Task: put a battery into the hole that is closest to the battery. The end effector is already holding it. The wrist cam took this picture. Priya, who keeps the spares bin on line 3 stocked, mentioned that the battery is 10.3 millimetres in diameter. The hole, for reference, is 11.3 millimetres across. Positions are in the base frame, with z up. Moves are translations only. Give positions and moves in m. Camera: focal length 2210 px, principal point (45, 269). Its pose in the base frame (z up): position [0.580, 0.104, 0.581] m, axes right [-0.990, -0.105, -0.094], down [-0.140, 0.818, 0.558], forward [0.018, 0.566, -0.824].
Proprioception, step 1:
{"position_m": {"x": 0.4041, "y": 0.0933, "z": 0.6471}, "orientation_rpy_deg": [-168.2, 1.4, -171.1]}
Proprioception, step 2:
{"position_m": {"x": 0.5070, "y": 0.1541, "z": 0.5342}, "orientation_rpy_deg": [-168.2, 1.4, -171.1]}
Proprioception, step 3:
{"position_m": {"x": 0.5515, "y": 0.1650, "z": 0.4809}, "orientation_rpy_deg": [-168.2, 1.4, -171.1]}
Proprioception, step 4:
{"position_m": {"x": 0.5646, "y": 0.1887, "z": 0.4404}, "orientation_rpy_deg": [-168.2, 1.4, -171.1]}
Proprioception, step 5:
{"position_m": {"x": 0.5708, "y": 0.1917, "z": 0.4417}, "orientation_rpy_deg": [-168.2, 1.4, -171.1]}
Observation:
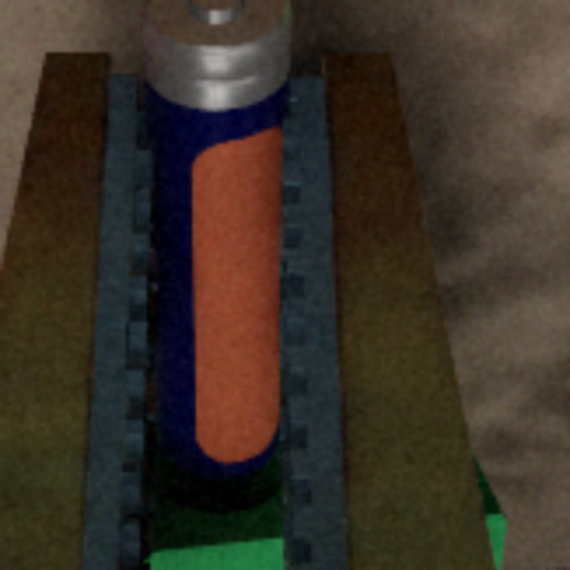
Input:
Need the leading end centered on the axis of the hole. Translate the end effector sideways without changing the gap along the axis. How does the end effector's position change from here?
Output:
{"x": 0.0001, "y": 0.0000, "z": 0.0020}
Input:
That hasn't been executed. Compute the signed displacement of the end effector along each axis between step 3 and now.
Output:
{"x": 0.0193, "y": 0.0267, "z": -0.0392}
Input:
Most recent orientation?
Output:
[-168.2, 1.4, -171.1]
